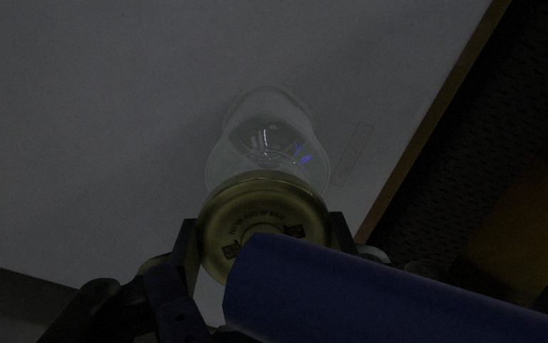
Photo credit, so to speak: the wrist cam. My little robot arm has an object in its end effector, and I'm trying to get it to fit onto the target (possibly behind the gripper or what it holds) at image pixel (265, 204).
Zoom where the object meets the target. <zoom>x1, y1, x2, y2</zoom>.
<zoom>120, 103, 360, 343</zoom>
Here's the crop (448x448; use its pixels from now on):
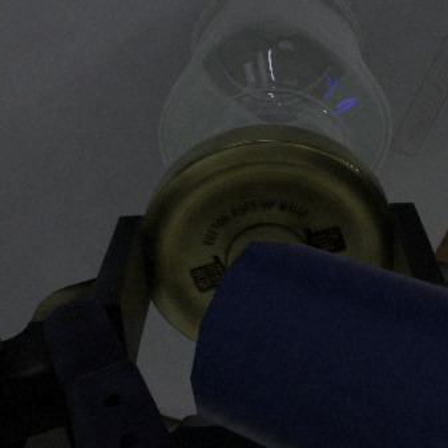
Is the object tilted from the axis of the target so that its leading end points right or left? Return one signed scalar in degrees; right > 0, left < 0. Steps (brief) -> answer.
Leading end at (268, 236)
10 mm back along its center line: (268, 258)
If it were straight, that would be at (268, 259)
The difference has a component of 0.6 px right
At about 3.98 px/mm, that's 0.6 / 3.98 = 0.2 mm
Its back end leans asin(0.2 / 10) = 1° that way, so its leading end points left
Answer: -1
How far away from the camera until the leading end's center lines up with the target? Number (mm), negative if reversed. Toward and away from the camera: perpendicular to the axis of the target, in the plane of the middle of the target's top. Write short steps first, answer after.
Leading end at (268, 236), target at (271, 189)
Gap along the axis ≈ 42.1 mm
Pushed straight on, it lands at (270, 163)
Its miss has a component of 25.6 px toward the camera
Scale that way ≈ 2.72 px/mm
Offset = 25.6 / 2.72 = 9.4 mm
Answer: +9.4
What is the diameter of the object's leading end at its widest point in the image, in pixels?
248
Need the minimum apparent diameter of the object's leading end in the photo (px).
212
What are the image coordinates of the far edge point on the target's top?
(270, 261)
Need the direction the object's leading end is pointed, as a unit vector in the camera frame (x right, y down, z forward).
[-0.03, -0.39, 0.92]
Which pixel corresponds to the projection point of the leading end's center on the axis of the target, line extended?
(270, 266)
